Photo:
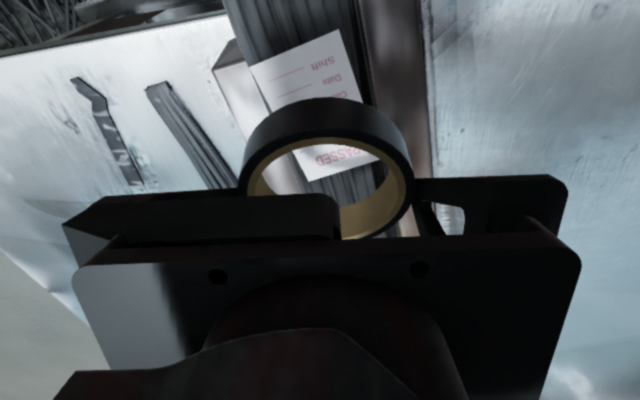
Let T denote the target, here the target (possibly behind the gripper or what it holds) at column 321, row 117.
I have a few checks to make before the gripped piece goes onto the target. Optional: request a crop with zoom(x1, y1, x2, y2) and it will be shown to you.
zoom(180, 10, 570, 400)
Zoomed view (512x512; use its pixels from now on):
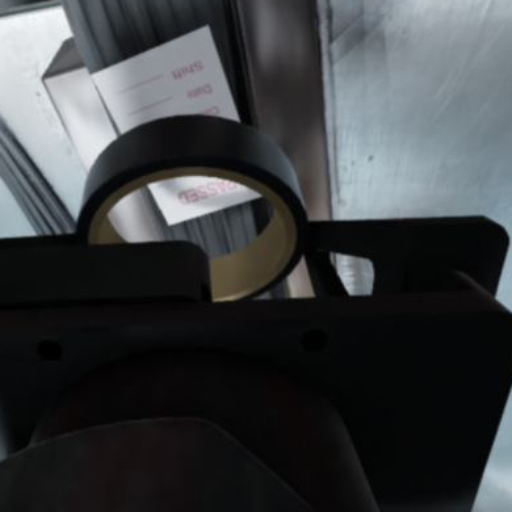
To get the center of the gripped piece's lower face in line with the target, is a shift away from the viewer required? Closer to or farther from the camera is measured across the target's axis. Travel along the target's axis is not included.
No
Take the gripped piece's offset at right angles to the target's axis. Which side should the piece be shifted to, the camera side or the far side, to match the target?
The camera side, 2 mm.
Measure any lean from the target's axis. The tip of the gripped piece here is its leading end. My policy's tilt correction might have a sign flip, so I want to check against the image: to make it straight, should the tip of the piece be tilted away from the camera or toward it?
The tip should be tilted away from the camera.
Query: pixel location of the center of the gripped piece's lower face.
(190, 207)
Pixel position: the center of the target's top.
(185, 141)
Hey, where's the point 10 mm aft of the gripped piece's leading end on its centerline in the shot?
(191, 225)
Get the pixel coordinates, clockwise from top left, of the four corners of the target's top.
(89, 75), (208, 24), (265, 196), (168, 226)
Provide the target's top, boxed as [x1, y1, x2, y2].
[89, 24, 265, 226]
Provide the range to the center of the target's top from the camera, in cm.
22.0 cm
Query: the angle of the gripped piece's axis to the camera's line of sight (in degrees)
43
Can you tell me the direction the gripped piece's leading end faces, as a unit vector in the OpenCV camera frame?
[-0.01, -0.75, 0.66]
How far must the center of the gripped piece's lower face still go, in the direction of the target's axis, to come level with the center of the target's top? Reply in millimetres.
54 mm
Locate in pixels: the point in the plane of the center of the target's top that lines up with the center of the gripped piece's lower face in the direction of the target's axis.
(190, 145)
